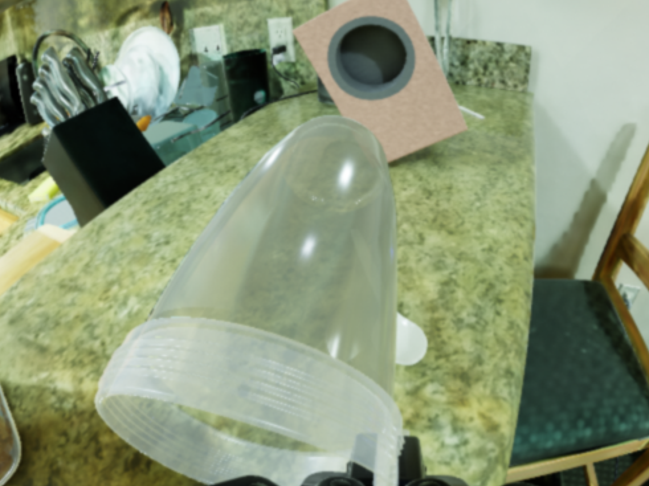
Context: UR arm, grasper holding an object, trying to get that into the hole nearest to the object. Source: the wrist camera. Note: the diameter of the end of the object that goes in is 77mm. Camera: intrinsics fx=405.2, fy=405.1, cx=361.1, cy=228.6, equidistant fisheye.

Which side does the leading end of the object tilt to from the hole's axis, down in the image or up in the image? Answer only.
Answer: up
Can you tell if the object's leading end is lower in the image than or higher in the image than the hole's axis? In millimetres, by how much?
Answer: 24.3 mm lower
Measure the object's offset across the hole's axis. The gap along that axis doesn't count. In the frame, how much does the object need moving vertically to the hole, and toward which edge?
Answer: 24.3 mm, toward the top edge
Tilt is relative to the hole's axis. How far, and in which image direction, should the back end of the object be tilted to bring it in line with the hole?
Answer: 2° to the right
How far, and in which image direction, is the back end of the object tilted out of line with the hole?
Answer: 2° to the left
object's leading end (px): (335, 161)
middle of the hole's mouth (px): (371, 59)
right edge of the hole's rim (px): (407, 60)
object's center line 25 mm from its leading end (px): (328, 182)
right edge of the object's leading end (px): (385, 163)
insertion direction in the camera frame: [0.09, -0.57, 0.82]
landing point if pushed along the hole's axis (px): (364, 79)
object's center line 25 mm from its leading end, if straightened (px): (329, 179)
